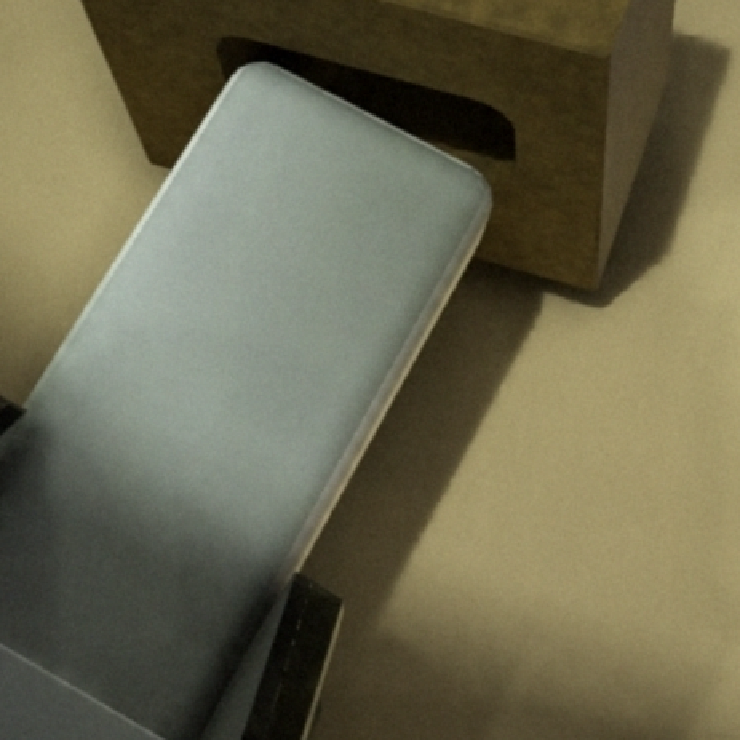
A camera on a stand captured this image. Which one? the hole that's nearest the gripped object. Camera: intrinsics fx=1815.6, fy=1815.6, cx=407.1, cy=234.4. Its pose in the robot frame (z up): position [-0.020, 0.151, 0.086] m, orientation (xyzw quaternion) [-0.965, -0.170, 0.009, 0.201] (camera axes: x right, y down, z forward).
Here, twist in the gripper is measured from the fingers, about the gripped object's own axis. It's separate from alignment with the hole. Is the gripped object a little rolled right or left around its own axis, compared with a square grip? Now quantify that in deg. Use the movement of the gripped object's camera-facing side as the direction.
Left, 8.5 degrees

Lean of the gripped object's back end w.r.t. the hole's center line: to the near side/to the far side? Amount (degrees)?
Far side, 2.2 degrees
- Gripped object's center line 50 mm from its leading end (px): (190, 442)
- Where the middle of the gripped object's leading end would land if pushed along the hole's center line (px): (378, 119)
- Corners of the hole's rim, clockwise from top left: (208, 27), (514, 110), (517, 191), (235, 112)

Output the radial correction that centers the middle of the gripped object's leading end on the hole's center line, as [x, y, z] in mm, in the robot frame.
[-1.8, 0.0, 1.2]

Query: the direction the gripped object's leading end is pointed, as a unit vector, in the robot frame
[0.14, 0.99, 0.02]

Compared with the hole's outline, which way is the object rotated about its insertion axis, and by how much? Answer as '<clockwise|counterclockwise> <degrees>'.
clockwise 10.6

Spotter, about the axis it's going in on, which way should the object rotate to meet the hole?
Counterclockwise
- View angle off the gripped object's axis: 67.2 degrees

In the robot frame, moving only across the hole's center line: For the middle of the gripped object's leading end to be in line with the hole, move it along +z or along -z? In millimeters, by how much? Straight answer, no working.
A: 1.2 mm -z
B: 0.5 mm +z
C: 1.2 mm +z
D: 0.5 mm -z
C

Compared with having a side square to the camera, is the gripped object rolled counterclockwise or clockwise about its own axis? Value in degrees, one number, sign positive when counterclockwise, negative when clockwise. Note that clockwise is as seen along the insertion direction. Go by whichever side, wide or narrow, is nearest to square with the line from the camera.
8.0

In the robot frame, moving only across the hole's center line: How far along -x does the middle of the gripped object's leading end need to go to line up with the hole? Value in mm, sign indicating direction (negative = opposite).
1.8
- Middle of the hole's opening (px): (366, 111)

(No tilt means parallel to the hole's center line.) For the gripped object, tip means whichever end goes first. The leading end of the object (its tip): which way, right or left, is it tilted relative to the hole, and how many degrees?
Right, 7.8°

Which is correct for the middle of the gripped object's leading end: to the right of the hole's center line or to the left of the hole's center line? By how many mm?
Right, 1.9 mm

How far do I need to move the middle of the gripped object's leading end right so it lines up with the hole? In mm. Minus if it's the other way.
-1.9
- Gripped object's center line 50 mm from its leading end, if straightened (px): (239, 462)
